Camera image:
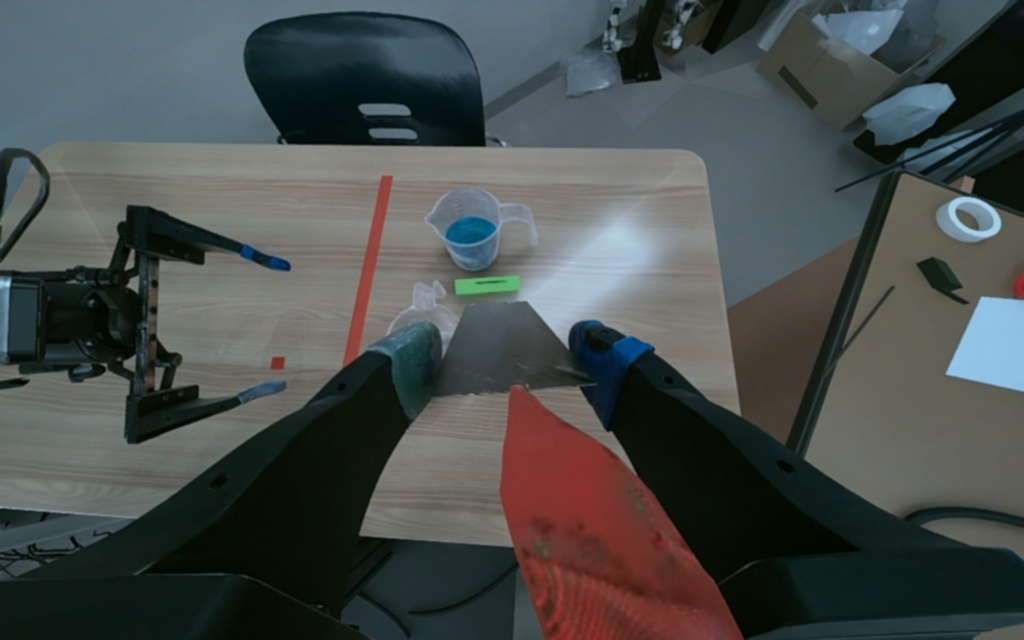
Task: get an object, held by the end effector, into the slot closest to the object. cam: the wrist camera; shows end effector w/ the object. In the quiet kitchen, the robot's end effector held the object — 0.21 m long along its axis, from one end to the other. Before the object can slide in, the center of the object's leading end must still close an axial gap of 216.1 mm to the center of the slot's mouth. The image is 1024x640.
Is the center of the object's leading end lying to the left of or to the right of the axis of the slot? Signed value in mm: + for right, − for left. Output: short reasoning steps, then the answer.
Leading end at (496, 303), slot at (491, 282)
Gap along the axis ≈ 216.1 mm
Pushed straight in, it lands at (495, 292)
Its miss has a component of 4.2 px right
Scale that way ≈ 0.72 px/mm
Offset = 4.2 / 0.72 = 5.8 mm
=> 5.8
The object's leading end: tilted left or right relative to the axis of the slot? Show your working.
Leading end at (496, 303)
50 mm back along its center line: (501, 315)
If it were straight, that would be at (497, 309)
The difference has a component of 3.8 px right
At about 1.77 px/mm, that's 3.8 / 1.77 = 2.1 mm
Its back end leans asin(2.1 / 50) = 2° that way, so its leading end points left
=> Left
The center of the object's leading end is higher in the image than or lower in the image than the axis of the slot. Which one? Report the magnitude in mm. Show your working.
Leading end at (496, 303), slot at (491, 282)
Gap along the axis ≈ 216.1 mm
Pushed straight in, it lands at (495, 292)
Its miss has a component of 10.6 px toward the bottom of the picture
Scale that way ≈ 0.72 px/mm
Offset = 10.6 / 0.72 = 14.7 mm
=> Lower, 14.7 mm
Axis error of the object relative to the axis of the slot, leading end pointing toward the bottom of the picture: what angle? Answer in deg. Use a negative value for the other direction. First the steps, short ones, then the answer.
Leading end at (496, 303)
50 mm back along its center line: (501, 315)
If it were straight, that would be at (497, 309)
The difference has a component of 6.5 px toward the bottom of the picture
At about 1.76 px/mm, that's 6.5 / 1.76 = 3.7 mm
Its back end leans asin(3.7 / 50) = 4° that way, so its leading end points toward the top of the picture
=> -4
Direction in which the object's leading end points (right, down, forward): [-0.10, -0.19, 0.98]
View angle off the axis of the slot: 1°
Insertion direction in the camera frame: [-0.06, -0.12, 0.99]
